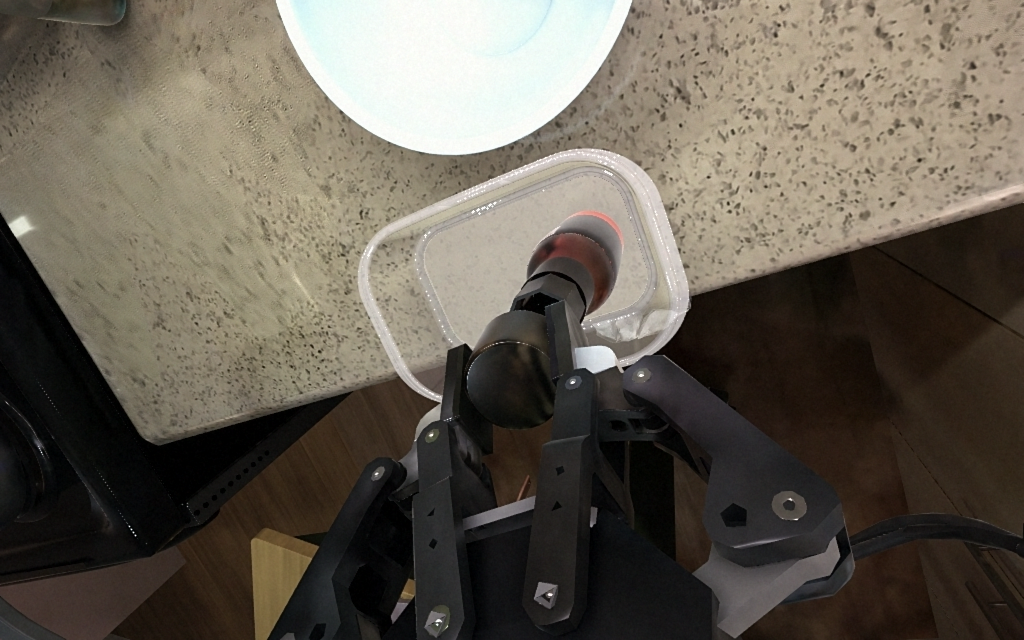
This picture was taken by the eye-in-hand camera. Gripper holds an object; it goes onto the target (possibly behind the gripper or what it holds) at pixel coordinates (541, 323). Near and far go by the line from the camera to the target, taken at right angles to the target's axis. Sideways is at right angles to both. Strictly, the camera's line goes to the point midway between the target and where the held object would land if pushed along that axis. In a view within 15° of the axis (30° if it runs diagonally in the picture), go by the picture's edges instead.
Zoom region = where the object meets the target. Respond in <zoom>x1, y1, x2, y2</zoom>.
<zoom>440, 230, 630, 420</zoom>
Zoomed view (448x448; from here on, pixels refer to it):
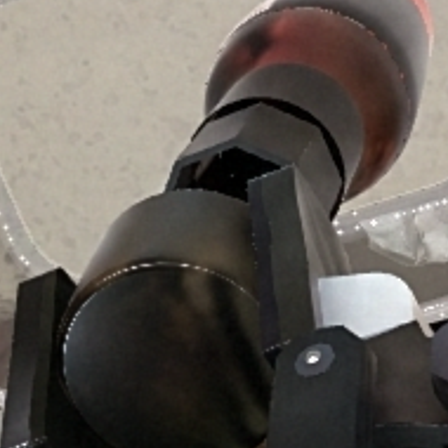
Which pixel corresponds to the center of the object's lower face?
x=196, y=290
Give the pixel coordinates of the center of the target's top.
x=238, y=221
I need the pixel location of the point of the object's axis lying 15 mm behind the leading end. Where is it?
x=184, y=336
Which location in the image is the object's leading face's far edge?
x=147, y=372
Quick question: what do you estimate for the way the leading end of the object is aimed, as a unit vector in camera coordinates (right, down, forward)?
[0.14, -0.38, 0.91]
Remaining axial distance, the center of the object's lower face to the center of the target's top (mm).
17.8 mm
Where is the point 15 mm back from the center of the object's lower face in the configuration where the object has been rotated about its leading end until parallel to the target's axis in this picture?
x=171, y=331
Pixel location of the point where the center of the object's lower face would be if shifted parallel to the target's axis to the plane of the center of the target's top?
x=222, y=248
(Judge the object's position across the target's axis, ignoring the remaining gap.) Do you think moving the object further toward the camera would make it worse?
No
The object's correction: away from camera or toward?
Toward the camera.
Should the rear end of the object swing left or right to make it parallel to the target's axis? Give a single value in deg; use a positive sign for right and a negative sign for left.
-7
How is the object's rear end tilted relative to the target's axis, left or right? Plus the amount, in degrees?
7° right
